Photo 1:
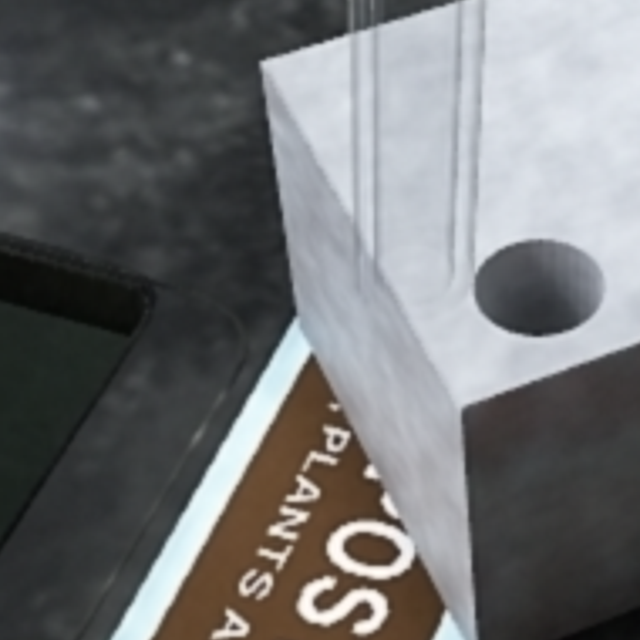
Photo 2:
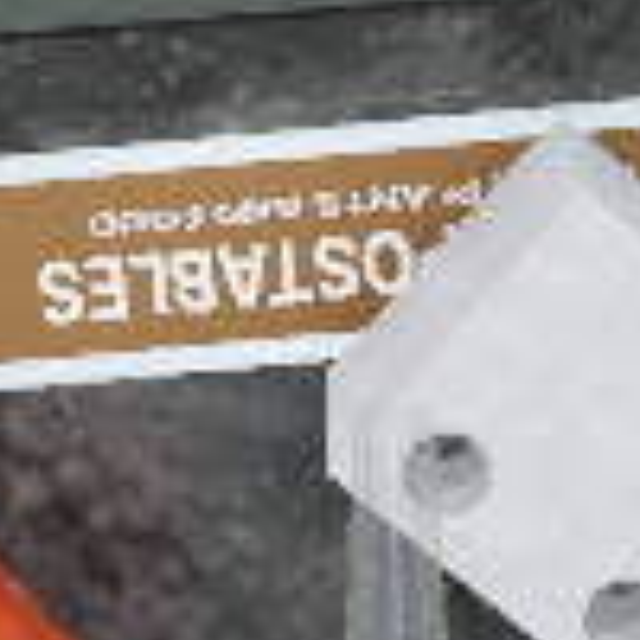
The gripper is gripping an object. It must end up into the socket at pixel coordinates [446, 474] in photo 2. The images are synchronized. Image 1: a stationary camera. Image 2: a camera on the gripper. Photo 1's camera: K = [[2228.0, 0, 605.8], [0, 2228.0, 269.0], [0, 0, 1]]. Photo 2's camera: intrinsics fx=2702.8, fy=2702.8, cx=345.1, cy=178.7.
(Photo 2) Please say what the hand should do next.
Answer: Tilt the object's rear end 5° toward the camera, pivoting on its leading end. Shift the object 6 mm right and 9 mm away from the camera. Then push it straight in.

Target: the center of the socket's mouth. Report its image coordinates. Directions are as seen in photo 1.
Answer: (539, 287)

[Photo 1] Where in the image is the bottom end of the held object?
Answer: (413, 274)

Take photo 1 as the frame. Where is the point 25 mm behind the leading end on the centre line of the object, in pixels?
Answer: (416, 56)

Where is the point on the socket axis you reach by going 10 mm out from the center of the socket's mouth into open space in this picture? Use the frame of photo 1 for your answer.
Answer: (536, 204)

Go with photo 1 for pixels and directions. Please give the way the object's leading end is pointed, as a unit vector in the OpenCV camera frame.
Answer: [-0.07, 0.65, 0.76]

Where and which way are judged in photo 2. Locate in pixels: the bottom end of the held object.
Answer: (394, 422)

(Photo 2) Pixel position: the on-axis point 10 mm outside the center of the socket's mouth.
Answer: (449, 505)

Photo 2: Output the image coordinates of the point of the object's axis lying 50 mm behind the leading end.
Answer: (396, 629)

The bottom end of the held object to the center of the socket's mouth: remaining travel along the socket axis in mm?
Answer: 4 mm

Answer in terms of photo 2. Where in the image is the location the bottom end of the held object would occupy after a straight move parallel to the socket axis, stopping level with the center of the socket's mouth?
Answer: (393, 410)

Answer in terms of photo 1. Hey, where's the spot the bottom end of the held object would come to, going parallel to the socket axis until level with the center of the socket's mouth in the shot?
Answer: (416, 309)
